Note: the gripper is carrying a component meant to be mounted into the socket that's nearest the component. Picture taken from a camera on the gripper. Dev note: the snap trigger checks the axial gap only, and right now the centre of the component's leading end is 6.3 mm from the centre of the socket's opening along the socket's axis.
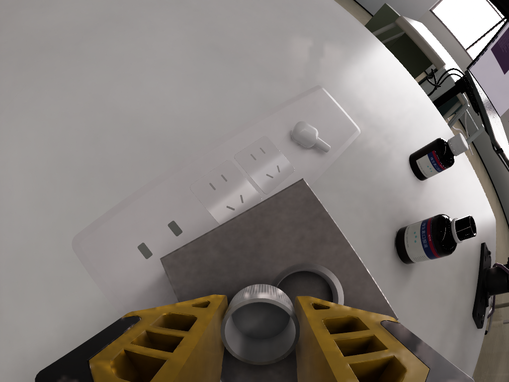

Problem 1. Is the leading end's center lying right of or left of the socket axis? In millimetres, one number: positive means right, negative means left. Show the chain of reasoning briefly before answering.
Leading end at (261, 313), socket at (305, 300)
Gap along the axis ≈ 6.3 mm
Pushed straight in, it lands at (262, 312)
Its miss has a component of 44.1 px left
Scale that way ≈ 2.27 px/mm
Offset = 44.1 / 2.27 = 19.4 mm
So: -19.4

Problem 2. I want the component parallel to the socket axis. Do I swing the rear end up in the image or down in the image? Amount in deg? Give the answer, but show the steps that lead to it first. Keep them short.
Leading end at (261, 313)
10 mm back along its center line: (260, 322)
If it were straight, that would be at (259, 315)
The difference has a component of 7.7 px down in the image
At about 2.53 px/mm, that's 7.7 / 2.53 = 3.0 mm
Its rear end leans asin(3.0 / 10) = 17° that way, so its leading end points up in the image
So: 17° up

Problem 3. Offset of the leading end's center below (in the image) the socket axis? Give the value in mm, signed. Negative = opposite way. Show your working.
Leading end at (261, 313), socket at (305, 300)
Gap along the axis ≈ 6.3 mm
Pushed straight in, it lands at (262, 312)
Its miss has a component of 10.2 px down in the image
Scale that way ≈ 2.19 px/mm
Offset = 10.2 / 2.19 = 4.7 mm
So: 4.7

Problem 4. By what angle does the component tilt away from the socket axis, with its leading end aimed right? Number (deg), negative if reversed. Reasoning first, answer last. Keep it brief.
Leading end at (261, 313)
10 mm back along its center line: (260, 322)
If it were straight, that would be at (259, 315)
The difference has a component of 1.5 px right
At about 2.65 px/mm, that's 1.5 / 2.65 = 0.6 mm
Its rear end leans asin(0.6 / 10) = 3° that way, so its leading end points left
So: -3
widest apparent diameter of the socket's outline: 66 px
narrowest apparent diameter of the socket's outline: 63 px
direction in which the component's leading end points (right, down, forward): [0.04, 0.12, 0.99]
